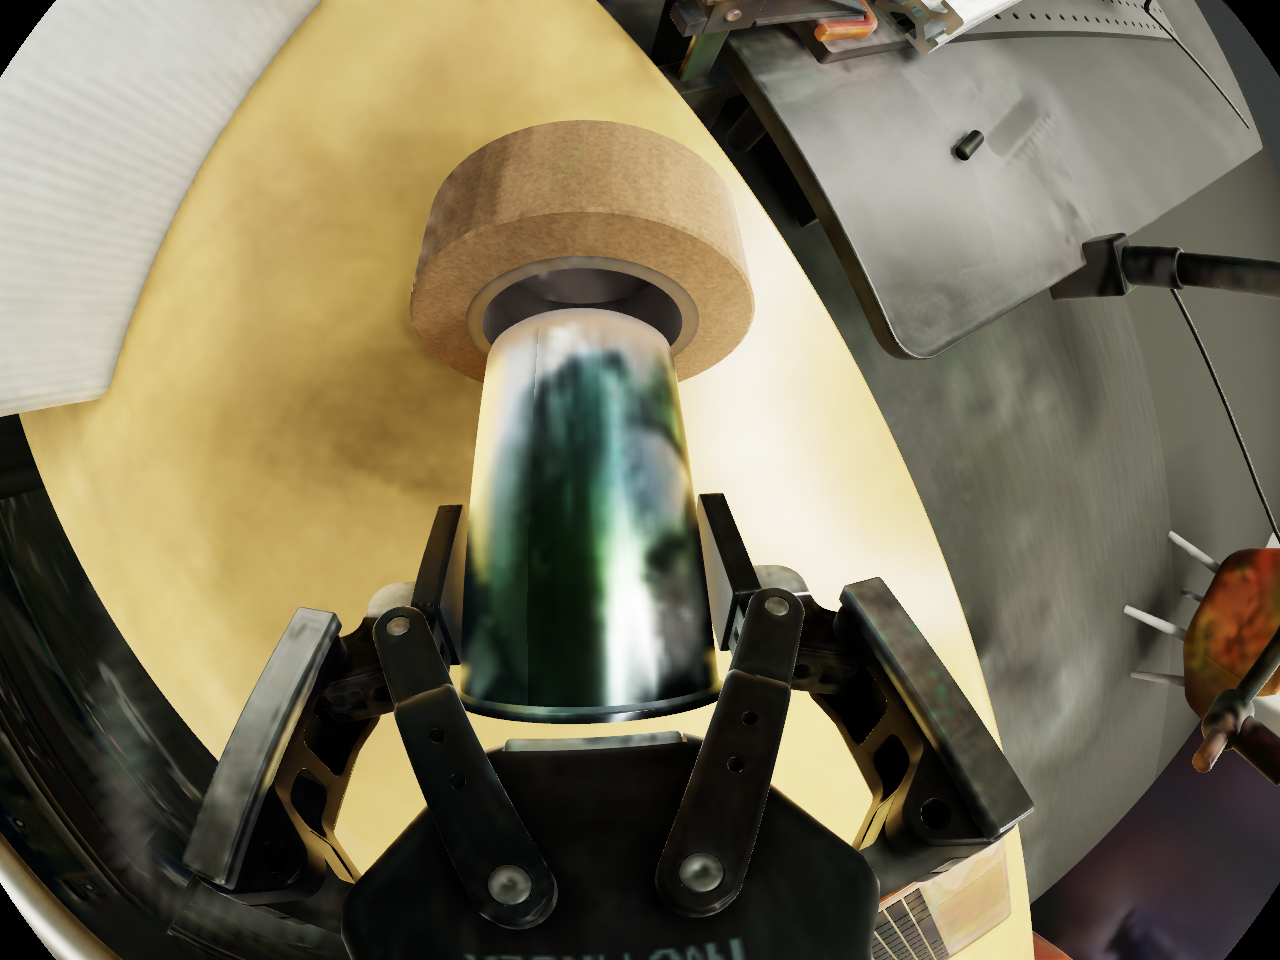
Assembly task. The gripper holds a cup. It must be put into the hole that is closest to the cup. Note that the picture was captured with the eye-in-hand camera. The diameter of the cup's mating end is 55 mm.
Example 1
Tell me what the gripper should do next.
It's lined up and straight, so push it straight in.
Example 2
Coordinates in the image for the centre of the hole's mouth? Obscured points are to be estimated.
[582, 329]
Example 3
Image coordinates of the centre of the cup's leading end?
[580, 351]
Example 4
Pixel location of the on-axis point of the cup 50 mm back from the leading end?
[582, 529]
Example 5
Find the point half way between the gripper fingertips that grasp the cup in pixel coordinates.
[583, 513]
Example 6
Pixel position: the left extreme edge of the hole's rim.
[483, 331]
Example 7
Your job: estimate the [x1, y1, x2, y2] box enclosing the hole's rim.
[482, 268, 682, 374]
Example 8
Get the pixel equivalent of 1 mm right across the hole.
3.5
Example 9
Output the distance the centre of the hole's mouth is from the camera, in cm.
15.2 cm
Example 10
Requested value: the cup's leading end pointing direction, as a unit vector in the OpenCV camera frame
[-0.05, -0.97, 0.25]
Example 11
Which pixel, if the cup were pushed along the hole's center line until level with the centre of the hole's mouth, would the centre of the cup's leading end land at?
[580, 329]
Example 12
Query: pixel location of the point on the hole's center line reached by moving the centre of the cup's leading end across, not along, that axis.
[582, 351]
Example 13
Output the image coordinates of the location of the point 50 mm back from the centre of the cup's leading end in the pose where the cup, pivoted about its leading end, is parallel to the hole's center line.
[581, 528]
